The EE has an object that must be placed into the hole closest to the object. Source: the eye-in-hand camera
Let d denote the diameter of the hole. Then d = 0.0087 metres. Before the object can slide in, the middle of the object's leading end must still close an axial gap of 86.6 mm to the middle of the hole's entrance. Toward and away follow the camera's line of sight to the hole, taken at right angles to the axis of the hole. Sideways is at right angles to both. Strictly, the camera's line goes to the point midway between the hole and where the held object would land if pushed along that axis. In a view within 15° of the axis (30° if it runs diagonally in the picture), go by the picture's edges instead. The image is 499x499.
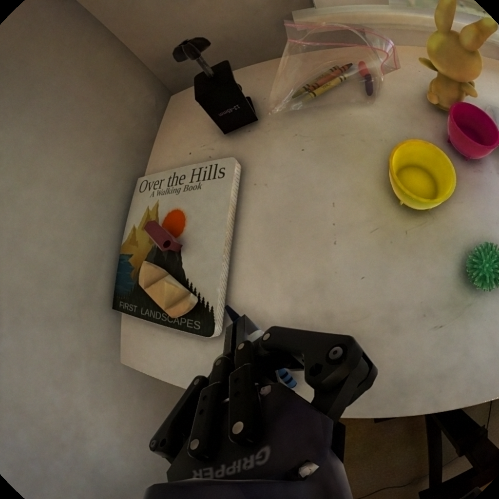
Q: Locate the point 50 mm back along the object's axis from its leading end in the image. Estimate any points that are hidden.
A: (266, 355)
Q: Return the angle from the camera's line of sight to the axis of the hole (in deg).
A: 47°
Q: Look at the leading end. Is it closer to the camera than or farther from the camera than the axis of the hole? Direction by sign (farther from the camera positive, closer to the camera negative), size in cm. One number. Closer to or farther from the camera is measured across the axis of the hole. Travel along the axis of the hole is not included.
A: -0.01
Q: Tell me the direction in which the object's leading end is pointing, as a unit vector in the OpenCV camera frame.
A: [-0.62, -0.77, 0.12]
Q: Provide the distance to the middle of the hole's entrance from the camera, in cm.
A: 22.5 cm
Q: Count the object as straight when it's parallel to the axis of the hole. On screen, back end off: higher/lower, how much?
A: Lower, 9°
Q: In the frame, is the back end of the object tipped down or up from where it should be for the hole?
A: down
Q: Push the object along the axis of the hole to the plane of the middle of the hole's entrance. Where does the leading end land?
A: (165, 245)
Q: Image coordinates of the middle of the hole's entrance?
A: (166, 244)
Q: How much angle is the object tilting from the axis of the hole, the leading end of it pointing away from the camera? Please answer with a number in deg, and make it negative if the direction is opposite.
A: -22
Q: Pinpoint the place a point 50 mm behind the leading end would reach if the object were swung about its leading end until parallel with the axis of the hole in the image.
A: (275, 349)
